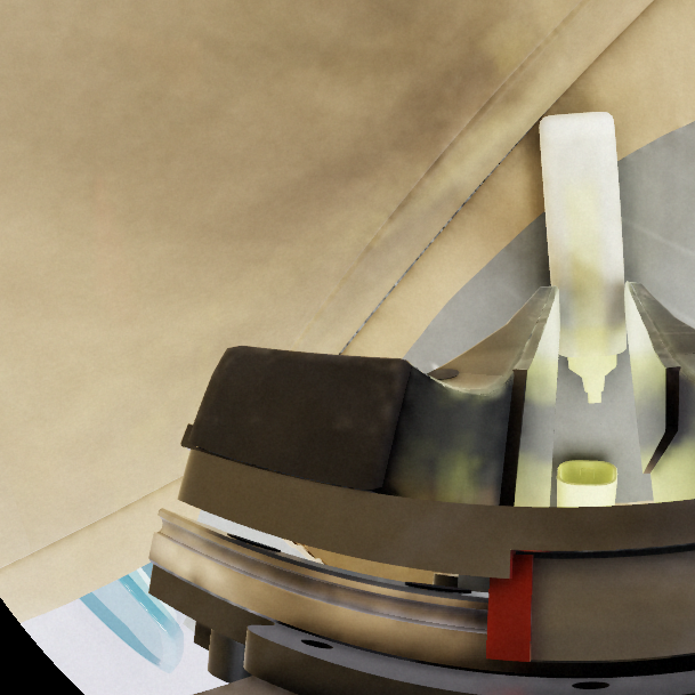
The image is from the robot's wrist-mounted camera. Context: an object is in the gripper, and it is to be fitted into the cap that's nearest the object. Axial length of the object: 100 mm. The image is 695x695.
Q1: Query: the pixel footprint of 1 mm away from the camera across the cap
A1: 1.6
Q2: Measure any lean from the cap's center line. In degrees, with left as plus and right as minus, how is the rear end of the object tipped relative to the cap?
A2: +4°
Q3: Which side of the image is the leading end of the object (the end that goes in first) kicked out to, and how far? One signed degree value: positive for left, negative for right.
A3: -4°
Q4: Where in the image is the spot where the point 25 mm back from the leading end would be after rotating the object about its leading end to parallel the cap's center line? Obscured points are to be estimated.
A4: (597, 340)
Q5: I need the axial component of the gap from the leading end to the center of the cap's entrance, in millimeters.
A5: 34.8
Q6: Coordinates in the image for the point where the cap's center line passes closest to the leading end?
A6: (590, 402)
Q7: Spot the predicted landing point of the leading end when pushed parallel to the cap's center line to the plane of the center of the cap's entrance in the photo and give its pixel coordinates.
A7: (591, 472)
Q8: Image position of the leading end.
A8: (594, 402)
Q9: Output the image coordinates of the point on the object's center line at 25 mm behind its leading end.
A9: (591, 341)
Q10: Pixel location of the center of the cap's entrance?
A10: (587, 472)
